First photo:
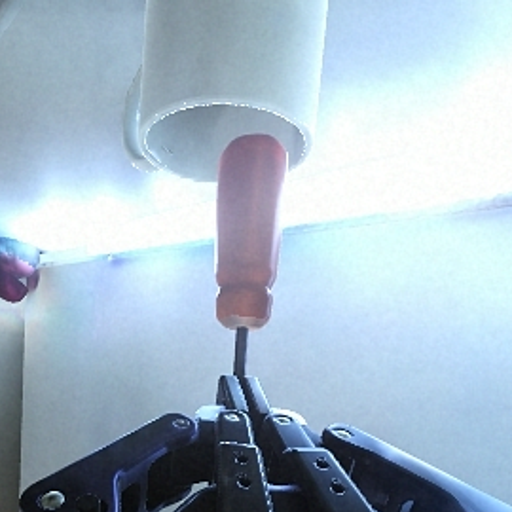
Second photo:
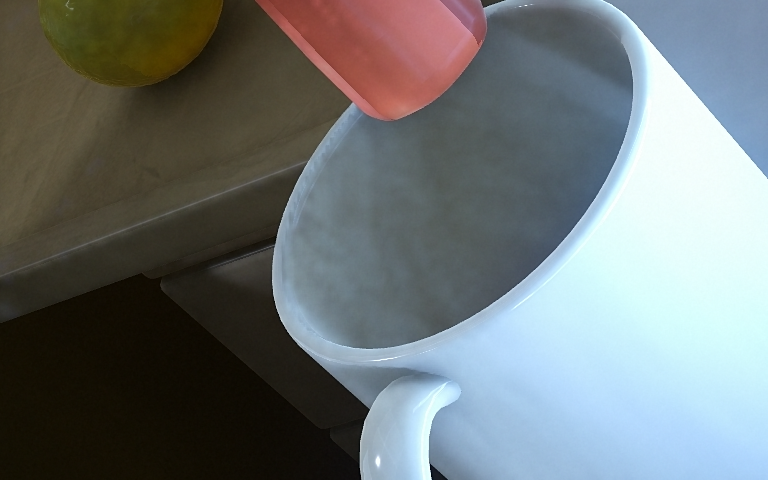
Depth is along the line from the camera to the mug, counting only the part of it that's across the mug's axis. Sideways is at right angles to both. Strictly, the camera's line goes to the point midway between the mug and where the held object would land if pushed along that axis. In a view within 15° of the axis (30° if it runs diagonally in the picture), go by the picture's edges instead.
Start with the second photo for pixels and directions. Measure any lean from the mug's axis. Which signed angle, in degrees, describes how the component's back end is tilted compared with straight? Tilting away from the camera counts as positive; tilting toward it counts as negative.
+11°
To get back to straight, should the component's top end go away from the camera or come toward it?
Toward
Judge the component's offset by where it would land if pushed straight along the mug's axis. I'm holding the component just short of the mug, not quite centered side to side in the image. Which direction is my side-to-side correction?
Leftward.
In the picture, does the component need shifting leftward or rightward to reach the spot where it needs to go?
It needs shifting leftward.
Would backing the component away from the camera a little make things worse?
Yes
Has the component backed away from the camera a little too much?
Yes
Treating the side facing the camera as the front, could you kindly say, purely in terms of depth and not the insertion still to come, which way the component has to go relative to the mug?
Toward the front
